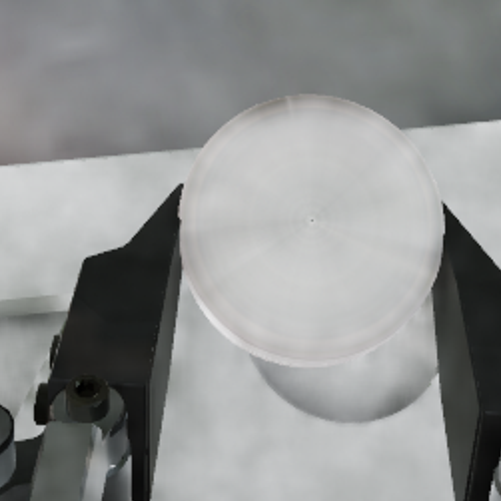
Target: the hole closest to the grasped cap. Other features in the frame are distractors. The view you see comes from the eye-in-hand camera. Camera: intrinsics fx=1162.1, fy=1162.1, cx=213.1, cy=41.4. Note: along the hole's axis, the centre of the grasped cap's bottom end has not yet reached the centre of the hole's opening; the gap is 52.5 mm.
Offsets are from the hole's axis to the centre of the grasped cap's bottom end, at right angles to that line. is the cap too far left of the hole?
yes

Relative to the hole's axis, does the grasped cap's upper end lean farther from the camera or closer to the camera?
Closer

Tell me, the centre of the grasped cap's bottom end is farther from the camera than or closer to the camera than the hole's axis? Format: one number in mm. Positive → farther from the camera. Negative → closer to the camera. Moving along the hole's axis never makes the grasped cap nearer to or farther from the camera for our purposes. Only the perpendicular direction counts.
-6

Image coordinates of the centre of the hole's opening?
(345, 316)

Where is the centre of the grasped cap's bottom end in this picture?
(305, 237)

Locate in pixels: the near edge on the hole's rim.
(316, 417)

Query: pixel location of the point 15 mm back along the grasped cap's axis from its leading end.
(310, 224)

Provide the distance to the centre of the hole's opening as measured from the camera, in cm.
25.2 cm

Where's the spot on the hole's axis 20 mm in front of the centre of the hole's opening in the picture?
(356, 285)

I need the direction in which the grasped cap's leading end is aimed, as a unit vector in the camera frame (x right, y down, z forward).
[0.03, 0.30, 0.95]

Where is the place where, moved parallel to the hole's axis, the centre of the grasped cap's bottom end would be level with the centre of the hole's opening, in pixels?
(285, 328)
